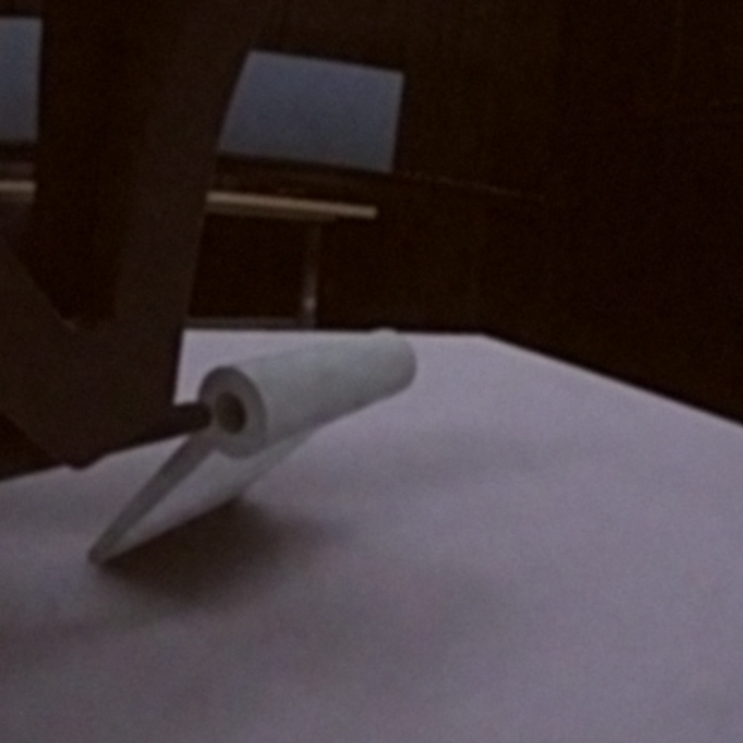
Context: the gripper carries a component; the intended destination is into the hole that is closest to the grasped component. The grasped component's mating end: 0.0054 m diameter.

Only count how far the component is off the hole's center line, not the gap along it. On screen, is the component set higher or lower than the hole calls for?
higher
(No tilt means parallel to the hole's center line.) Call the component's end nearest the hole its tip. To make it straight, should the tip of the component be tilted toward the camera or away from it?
The tip should be tilted 4° away from the camera.
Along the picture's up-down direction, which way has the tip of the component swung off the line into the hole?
Downward
